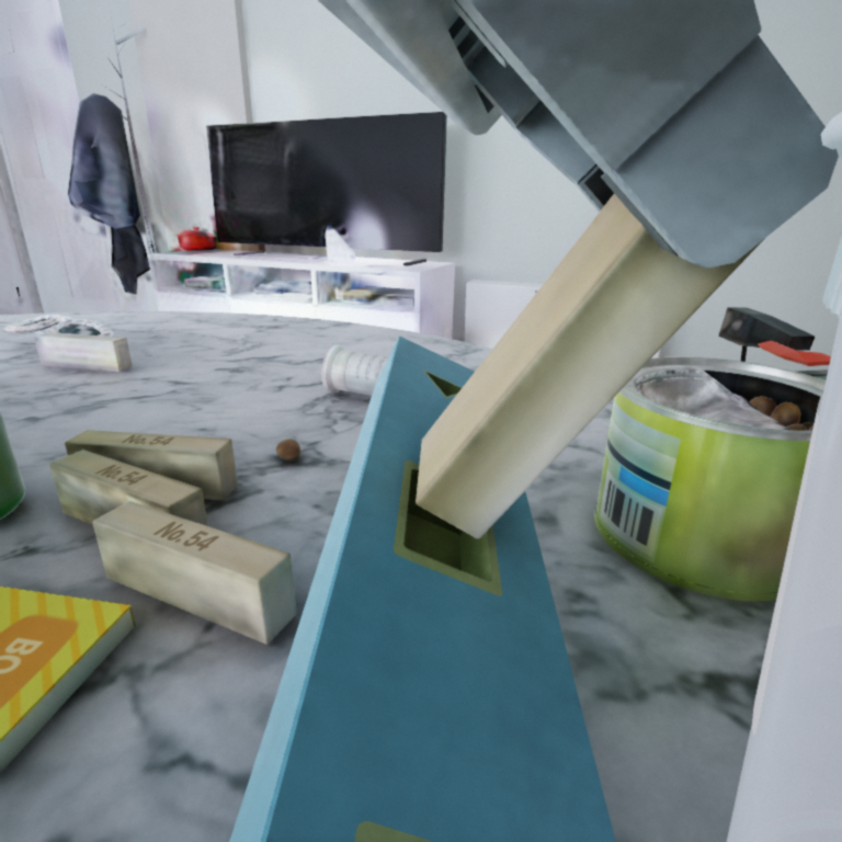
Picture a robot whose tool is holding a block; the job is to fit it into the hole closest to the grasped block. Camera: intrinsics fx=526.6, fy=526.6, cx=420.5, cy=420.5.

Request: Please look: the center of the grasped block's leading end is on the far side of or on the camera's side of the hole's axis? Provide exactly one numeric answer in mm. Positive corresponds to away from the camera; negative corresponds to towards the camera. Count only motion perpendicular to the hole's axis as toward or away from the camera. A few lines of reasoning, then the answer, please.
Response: Leading end at [447, 486], hole at [448, 519]
Gap along the axis ≈ 2.0 mm
Pushed straight in, it lands at [443, 493]
Its miss has a component of 19.4 px away from the camera
Scale that way ≈ 2.42 px/mm
Offset = 19.4 / 2.42 = 8.0 mm
Final answer: 8.0

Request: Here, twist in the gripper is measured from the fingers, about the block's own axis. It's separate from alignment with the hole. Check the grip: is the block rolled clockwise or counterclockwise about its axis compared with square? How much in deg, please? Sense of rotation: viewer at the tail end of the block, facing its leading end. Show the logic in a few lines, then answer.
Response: Across its leading end, its midline runs from [417, 469] to [476, 503]
Square in the fingers, that would run from [418, 466] to [476, 506]
So it's rolled about 9° counterclockwise
Final answer: 9° counterclockwise

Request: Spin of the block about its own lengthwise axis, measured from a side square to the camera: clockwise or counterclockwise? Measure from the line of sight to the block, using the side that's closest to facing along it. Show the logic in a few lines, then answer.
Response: Across its leading end, its midline runs from [417, 469] to [476, 503]
Square to the camera, that would run from [420, 463] to [474, 510]
So it's rolled about 22° counterclockwise
Final answer: Counterclockwise

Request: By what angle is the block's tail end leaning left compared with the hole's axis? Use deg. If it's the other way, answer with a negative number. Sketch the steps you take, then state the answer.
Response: Leading end at [447, 486]
50 mm back along its center line: [610, 296]
If it were straight, that would be at [574, 272]
The difference has a component of 42.7 px right
At about 5.73 px/mm, that's 42.7 / 5.73 = 7.5 mm
Its tail end leans asin(7.5 / 50) = 9° that way, so its leading end points left
Final answer: -9

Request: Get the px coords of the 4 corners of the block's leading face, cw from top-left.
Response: [420, 439], [474, 471], [478, 542], [413, 505]

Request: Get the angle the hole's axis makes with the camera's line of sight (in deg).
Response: 59

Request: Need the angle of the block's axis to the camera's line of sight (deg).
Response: 62

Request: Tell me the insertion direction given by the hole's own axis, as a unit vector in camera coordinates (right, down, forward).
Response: [-0.43, 0.81, 0.40]

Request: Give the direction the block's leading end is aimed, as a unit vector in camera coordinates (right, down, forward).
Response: [-0.55, 0.72, 0.42]

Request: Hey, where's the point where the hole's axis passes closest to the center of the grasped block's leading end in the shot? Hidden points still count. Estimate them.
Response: [452, 512]
